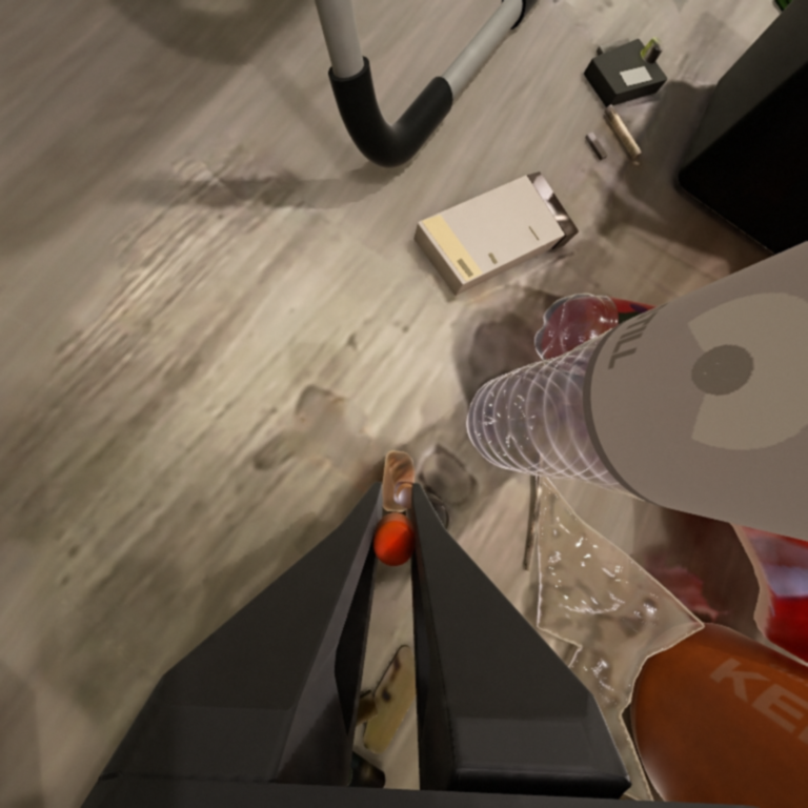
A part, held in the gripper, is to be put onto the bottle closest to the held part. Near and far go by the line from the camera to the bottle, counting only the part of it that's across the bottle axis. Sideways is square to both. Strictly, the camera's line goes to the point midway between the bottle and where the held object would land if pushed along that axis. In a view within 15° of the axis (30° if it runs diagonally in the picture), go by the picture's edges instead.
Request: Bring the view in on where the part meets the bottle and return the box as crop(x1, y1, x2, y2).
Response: crop(330, 470, 440, 580)
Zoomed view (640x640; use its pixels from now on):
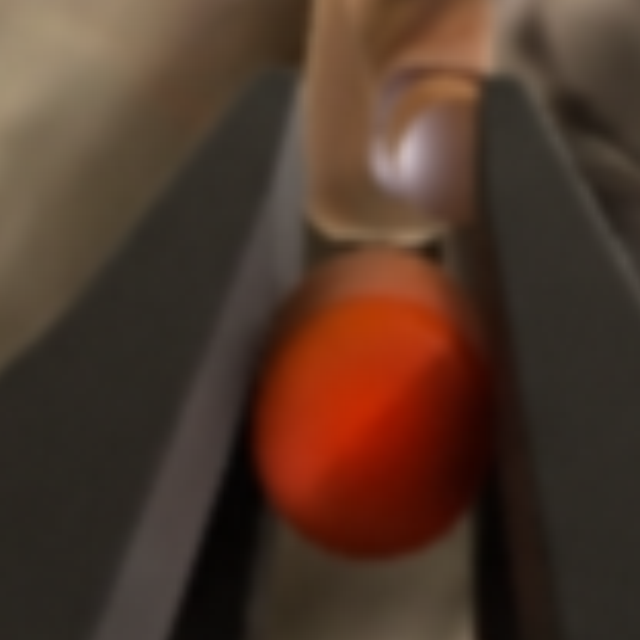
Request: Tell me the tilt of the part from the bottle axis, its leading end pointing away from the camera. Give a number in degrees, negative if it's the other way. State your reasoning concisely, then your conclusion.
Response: Leading end at (377, 361)
10 mm back along its center line: (374, 413)
If it were straight, that would be at (400, 431)
The difference has a component of 28.4 px nearer to the camera
At about 20.27 px/mm, that's 28.4 / 20.27 = 1.4 mm
Its rear end leans asin(1.4 / 10) = 8° that way, so its leading end points further from the camera
=> 8
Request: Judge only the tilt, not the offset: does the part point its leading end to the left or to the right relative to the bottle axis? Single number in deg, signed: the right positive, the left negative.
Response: 4
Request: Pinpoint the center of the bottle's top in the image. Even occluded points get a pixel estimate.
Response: (459, 161)
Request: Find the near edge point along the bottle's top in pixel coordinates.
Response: (431, 105)
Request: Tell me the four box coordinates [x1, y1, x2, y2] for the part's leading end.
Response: [266, 243, 488, 482]
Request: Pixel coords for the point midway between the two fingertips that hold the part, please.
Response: (390, 141)
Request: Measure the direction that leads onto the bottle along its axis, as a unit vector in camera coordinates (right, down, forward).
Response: [-0.15, 0.11, 0.98]
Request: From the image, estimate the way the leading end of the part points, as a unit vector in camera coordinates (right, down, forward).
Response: [-0.02, 0.21, 0.98]
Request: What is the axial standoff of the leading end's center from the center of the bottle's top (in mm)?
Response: 28.3
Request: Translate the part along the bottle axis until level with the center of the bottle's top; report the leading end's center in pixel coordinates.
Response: (334, 226)
